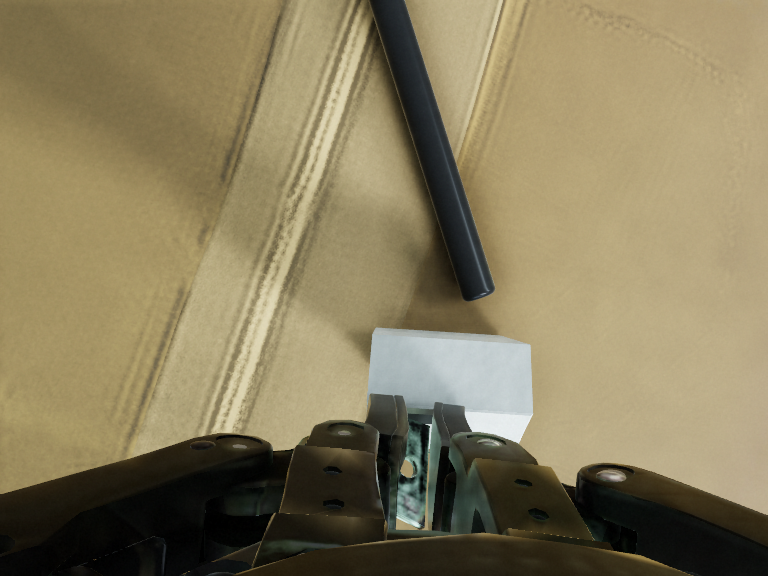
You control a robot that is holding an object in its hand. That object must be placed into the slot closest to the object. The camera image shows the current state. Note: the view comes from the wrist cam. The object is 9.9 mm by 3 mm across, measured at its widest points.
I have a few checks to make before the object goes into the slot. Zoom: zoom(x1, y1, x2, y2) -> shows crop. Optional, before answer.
zoom(310, 366, 520, 576)
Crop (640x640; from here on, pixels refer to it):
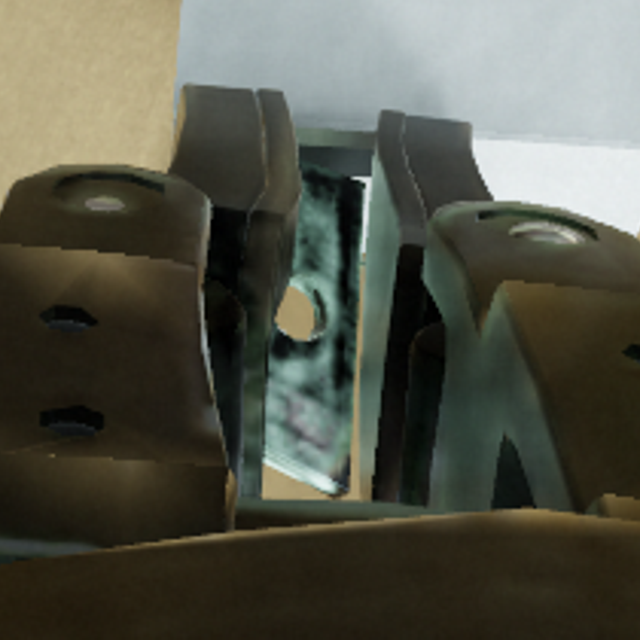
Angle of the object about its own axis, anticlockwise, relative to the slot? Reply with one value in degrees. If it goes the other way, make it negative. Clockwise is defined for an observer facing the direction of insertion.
-21
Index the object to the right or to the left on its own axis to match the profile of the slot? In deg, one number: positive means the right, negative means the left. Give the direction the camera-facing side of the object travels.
-21
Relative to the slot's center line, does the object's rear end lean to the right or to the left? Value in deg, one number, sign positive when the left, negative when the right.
0
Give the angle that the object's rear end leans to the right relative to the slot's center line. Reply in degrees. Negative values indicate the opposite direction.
0
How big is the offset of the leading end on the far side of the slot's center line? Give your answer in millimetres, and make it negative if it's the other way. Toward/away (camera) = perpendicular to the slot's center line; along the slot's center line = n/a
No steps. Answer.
-2.7
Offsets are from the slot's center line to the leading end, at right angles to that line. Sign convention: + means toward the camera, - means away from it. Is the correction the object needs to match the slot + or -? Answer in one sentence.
The correction is -.
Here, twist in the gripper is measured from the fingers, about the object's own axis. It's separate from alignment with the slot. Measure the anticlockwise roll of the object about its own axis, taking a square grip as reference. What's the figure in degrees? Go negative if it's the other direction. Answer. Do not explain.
-20
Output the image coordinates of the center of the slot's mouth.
[302, 159]
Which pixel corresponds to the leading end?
[305, 158]
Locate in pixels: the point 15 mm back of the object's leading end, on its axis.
[294, 344]
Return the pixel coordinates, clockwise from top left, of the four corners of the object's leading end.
[241, 152], [256, 140], [368, 164], [353, 175]
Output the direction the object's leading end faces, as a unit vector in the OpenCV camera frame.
[0.07, -0.86, 0.50]
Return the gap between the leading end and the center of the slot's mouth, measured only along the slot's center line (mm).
1.0 mm
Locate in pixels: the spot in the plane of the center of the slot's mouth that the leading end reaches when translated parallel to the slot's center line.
[305, 146]
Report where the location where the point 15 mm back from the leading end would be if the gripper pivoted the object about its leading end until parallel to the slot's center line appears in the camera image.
[295, 343]
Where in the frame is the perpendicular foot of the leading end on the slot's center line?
[301, 170]
